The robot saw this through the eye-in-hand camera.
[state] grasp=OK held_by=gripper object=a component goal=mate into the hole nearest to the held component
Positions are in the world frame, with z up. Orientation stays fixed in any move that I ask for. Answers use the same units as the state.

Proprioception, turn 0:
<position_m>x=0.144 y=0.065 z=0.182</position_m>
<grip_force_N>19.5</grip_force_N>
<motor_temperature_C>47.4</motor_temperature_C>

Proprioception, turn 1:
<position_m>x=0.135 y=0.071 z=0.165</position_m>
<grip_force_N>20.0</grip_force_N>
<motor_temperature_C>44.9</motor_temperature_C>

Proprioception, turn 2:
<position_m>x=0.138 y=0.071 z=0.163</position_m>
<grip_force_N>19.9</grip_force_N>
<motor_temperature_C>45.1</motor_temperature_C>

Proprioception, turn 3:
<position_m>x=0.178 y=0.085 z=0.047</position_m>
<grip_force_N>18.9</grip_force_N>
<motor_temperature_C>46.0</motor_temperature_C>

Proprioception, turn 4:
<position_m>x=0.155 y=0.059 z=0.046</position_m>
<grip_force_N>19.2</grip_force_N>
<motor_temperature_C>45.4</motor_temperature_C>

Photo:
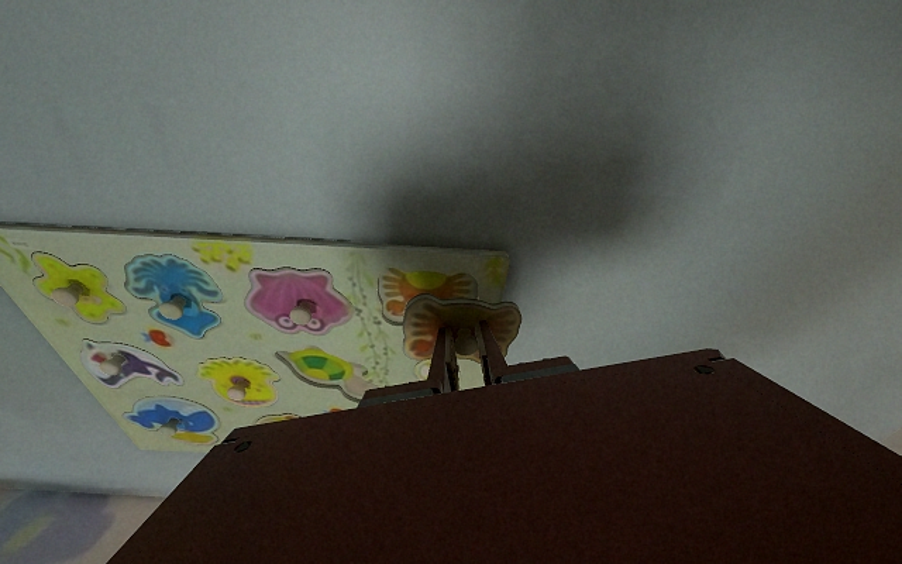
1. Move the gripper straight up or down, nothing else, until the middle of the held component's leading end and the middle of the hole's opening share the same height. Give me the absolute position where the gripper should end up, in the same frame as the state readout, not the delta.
x=0.155 y=0.059 z=0.015
